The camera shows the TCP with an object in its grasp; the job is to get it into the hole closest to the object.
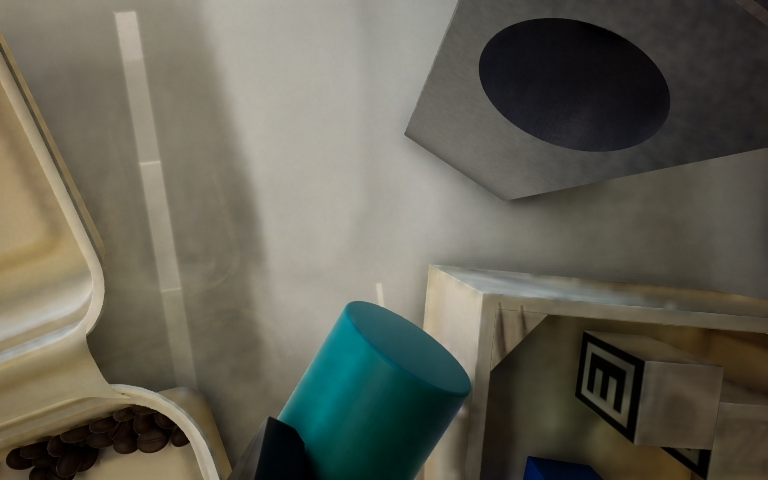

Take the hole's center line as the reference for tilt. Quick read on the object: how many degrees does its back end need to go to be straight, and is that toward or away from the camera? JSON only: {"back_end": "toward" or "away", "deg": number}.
{"back_end": "toward", "deg": 4}
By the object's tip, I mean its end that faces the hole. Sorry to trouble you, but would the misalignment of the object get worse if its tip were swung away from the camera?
No
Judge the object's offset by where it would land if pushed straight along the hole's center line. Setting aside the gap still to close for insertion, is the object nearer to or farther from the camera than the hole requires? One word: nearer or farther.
farther
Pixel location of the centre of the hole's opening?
(559, 97)
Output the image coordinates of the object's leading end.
(408, 340)
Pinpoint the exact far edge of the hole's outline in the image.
(534, 137)
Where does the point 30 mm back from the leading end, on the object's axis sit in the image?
(334, 459)
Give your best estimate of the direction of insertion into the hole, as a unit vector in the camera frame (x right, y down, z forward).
[0.54, -0.84, 0.00]
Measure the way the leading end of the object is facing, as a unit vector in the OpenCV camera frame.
[0.51, -0.86, -0.07]
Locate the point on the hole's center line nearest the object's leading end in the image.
(404, 341)
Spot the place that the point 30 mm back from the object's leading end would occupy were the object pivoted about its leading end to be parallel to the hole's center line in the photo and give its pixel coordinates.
(329, 465)
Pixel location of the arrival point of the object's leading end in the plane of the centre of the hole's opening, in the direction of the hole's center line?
(557, 106)
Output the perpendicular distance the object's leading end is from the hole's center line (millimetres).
3 mm
